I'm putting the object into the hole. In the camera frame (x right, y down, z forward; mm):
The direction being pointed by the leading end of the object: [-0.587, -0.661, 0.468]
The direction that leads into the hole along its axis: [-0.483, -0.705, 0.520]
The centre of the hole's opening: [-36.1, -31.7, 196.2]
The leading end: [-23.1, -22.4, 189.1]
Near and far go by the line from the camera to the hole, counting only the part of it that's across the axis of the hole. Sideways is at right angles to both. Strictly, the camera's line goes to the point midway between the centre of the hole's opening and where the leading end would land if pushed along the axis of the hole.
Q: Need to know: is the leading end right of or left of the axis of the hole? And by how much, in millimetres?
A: right, 5.5 mm
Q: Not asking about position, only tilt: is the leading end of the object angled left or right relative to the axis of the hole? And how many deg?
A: left, 7°
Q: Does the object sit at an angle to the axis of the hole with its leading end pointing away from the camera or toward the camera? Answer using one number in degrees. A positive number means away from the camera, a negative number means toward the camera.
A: -3
